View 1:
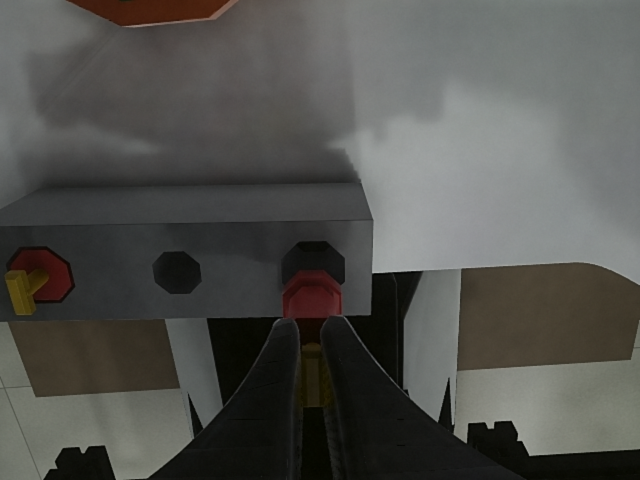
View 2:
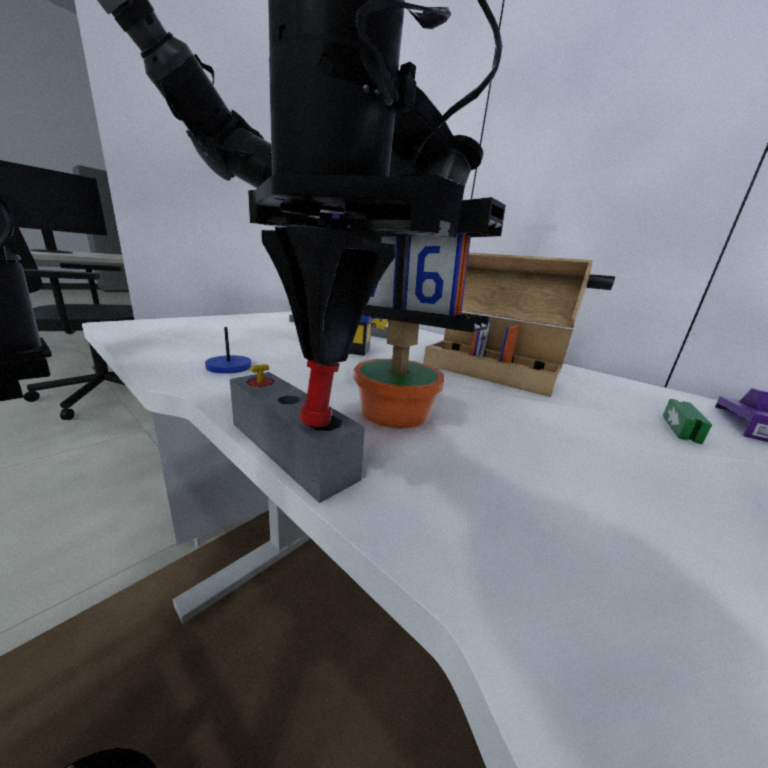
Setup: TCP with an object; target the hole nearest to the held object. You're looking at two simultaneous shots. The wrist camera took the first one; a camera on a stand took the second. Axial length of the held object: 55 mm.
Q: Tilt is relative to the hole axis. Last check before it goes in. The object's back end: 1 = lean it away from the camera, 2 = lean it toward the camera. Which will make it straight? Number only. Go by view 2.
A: 2

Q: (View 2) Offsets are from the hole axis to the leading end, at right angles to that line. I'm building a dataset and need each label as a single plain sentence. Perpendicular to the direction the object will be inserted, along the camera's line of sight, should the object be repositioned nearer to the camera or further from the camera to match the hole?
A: It should be repositioned further from the camera.

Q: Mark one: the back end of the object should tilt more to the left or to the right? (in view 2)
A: left

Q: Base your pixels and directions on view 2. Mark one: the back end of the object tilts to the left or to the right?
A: right

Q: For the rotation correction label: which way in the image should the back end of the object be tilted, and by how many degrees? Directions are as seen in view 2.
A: Left, 7°

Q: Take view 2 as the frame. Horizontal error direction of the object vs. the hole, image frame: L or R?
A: L

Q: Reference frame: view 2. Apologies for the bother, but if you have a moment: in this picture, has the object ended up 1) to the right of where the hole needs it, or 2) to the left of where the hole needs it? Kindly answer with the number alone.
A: 2
